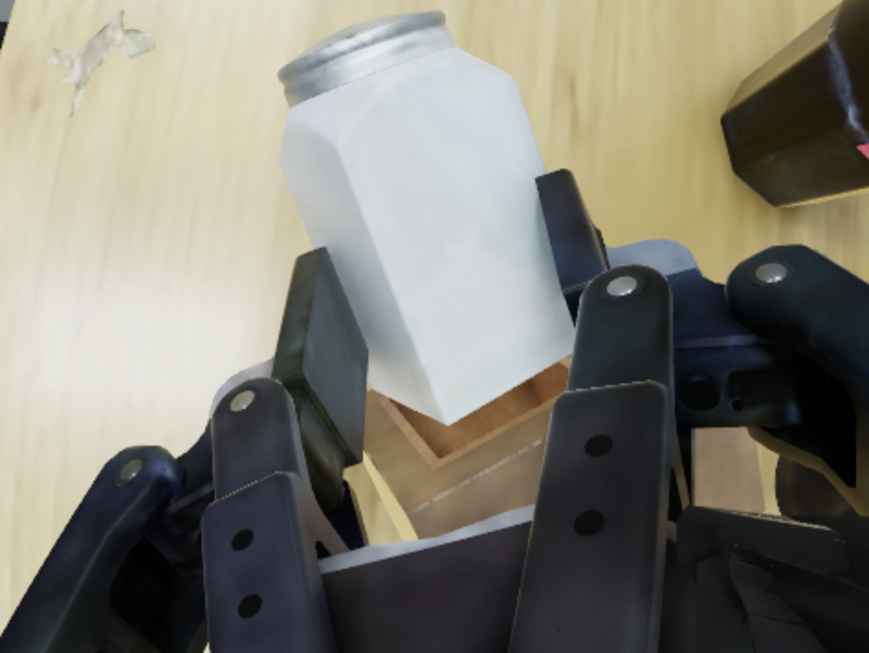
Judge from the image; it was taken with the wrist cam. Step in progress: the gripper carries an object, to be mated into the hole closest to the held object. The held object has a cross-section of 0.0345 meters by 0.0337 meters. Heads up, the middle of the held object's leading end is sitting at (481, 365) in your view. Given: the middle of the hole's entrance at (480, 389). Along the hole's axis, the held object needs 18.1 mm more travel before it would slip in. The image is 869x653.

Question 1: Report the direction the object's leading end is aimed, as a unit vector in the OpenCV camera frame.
[0.33, 0.87, 0.36]

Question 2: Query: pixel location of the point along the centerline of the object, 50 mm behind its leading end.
(388, 118)

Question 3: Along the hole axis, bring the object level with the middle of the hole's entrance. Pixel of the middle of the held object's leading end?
(508, 439)

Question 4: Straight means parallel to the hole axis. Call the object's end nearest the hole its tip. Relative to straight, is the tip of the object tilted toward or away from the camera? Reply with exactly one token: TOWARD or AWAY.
TOWARD

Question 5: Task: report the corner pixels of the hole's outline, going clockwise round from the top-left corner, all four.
(388, 398), (514, 332), (585, 380), (439, 459)

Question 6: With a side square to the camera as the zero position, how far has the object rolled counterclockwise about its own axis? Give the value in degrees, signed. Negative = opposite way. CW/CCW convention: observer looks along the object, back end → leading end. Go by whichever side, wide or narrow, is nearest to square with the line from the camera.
24

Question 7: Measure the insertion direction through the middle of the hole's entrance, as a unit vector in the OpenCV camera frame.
[0.32, 0.82, 0.47]

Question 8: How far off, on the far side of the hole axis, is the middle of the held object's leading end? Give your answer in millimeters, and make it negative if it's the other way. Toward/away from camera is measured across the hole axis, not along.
-23.8

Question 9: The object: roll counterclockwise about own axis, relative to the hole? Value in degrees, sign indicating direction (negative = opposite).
9

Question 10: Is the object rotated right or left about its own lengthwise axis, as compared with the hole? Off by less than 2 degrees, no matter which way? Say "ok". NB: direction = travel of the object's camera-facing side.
Right

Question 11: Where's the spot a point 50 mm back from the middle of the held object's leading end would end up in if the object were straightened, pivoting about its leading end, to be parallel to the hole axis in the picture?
(388, 122)

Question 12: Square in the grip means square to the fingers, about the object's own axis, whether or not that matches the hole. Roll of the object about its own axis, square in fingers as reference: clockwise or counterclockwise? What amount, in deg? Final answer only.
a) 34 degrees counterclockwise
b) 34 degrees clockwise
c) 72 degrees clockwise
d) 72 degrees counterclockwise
a

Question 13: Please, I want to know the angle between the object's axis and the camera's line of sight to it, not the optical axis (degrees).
69 degrees
